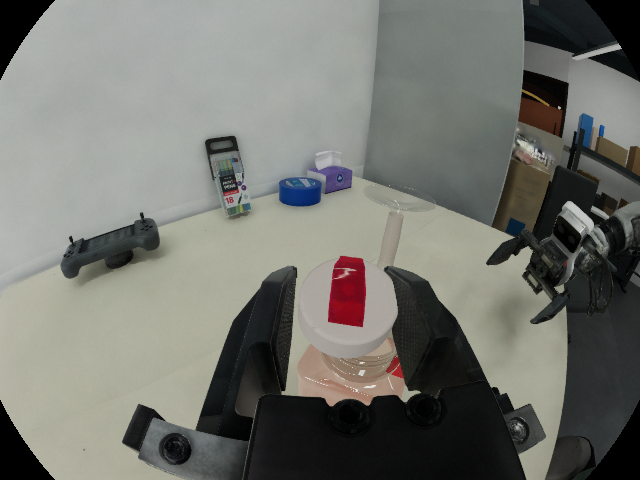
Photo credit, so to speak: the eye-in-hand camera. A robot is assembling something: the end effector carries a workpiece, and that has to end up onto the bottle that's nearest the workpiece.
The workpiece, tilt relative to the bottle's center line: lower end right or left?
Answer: Left
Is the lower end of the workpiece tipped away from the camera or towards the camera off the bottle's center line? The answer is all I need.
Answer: Away
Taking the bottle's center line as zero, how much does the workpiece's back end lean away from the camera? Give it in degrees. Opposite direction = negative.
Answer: -17
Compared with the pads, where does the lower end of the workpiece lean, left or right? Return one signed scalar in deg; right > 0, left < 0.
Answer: -1
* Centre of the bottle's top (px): (367, 325)
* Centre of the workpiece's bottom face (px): (346, 312)
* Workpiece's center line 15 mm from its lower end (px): (350, 294)
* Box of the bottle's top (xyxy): [328, 298, 406, 358]
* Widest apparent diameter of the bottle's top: 79 px
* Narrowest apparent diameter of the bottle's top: 58 px
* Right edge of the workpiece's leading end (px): (392, 323)
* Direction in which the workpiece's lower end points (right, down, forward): [-0.02, 0.68, 0.73]
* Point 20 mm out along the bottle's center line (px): (376, 292)
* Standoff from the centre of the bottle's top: 8 mm
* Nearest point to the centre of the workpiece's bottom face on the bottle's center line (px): (371, 314)
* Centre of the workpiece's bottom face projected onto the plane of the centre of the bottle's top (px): (344, 324)
